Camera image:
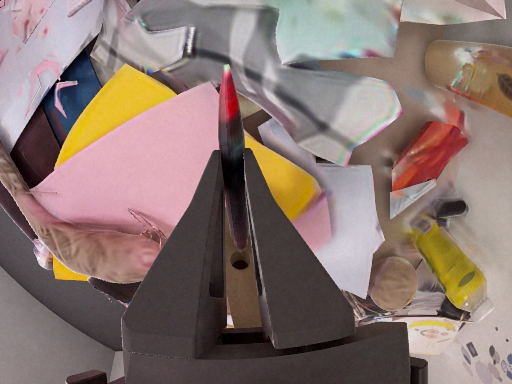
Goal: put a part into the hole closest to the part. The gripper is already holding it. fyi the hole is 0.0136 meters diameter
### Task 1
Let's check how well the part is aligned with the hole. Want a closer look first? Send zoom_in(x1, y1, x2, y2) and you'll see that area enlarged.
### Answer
zoom_in(190, 190, 290, 290)
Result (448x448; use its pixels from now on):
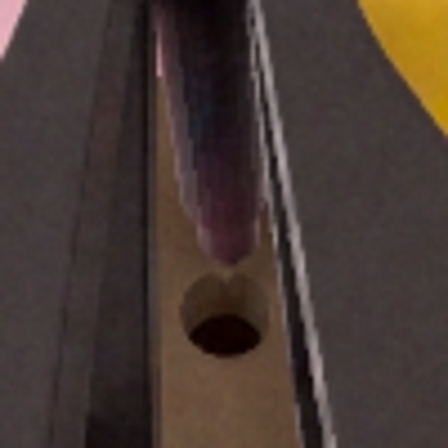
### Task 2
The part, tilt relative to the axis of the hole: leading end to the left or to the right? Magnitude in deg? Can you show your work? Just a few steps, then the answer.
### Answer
Leading end at (231, 262)
50 mm back along its center line: (207, 33)
If it were straight, that would be at (236, 117)
The difference has a component of 31.0 px to the left
At about 8.99 px/mm, that's 31.0 / 8.99 = 3.4 mm
Its back end leans asin(3.4 / 50) = 4° that way, so its leading end points to the right
=> Right, 4 degrees
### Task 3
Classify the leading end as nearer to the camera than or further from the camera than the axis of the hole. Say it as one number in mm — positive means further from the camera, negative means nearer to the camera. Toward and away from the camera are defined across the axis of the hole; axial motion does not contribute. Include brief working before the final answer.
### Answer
Leading end at (231, 262), hole at (225, 313)
Gap along the axis ≈ 0.2 mm
Pushed straight in, it lands at (231, 263)
Its miss has a component of 50.6 px further from the camera
Scale that way ≈ 6.32 px/mm
Offset = 50.6 / 6.32 = 8.0 mm
=> 8.0
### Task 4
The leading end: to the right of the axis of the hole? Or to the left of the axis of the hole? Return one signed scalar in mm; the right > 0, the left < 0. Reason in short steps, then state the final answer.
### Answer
Leading end at (231, 262), hole at (225, 313)
Gap along the axis ≈ 0.2 mm
Pushed straight in, it lands at (231, 263)
Its miss has a component of 4.8 px to the right
Scale that way ≈ 6.68 px/mm
Offset = 4.8 / 6.68 = 0.7 mm
=> 0.7
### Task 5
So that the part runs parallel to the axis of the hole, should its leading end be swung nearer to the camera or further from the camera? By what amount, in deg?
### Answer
Further, 13 degrees
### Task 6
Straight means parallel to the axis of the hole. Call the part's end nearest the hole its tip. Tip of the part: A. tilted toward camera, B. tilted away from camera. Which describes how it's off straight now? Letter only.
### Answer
A
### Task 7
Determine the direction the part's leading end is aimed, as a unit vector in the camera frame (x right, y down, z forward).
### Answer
[0.01, 0.71, 0.70]
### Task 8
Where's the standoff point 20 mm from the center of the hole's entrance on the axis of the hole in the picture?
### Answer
(226, 273)
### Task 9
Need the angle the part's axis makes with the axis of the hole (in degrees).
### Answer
14 degrees
